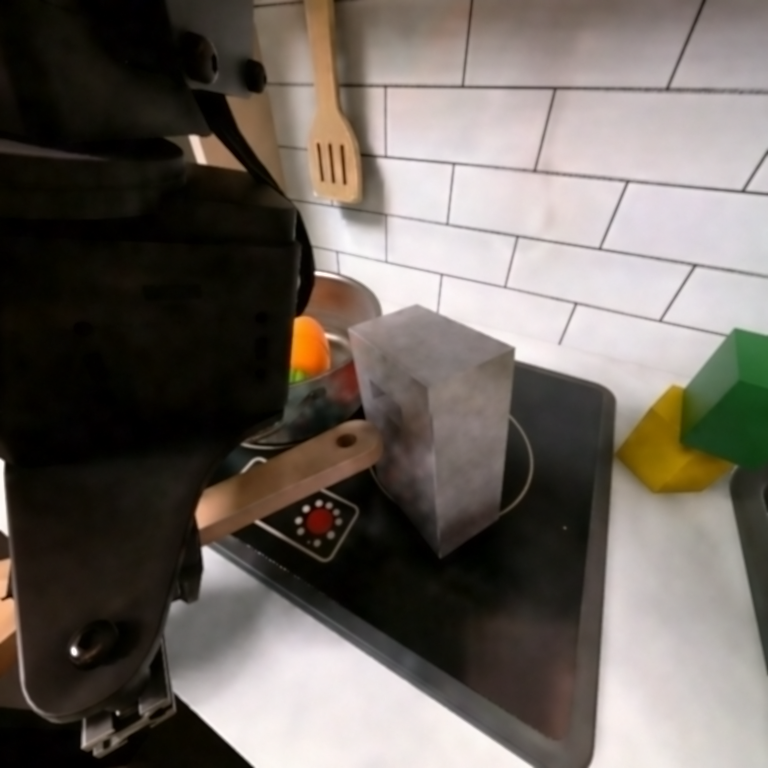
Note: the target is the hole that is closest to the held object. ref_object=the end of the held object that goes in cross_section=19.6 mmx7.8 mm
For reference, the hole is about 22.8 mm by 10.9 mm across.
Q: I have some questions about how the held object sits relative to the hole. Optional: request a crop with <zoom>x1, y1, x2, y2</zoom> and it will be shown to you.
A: <zoom>200, 250, 490, 540</zoom>
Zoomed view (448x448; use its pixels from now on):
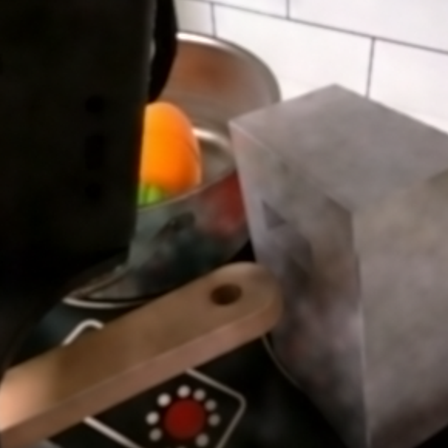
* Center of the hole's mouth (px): (287, 237)
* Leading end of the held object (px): (275, 283)
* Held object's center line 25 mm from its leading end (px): (180, 329)
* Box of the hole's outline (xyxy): [260, 197, 315, 280]
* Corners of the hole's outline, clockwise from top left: (260, 197), (310, 242), (315, 280), (267, 233)
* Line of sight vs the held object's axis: 72°
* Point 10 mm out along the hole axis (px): (249, 254)
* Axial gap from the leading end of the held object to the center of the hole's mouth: 4.9 mm
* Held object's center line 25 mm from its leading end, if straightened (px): (180, 329)
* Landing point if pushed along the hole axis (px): (292, 275)

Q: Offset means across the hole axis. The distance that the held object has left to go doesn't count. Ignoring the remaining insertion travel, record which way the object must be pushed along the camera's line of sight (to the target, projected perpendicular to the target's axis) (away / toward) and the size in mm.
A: Toward, 8.2 mm

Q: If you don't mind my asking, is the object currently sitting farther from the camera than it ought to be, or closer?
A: farther

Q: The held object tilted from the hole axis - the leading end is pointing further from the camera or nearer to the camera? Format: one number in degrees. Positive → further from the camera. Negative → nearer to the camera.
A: 1
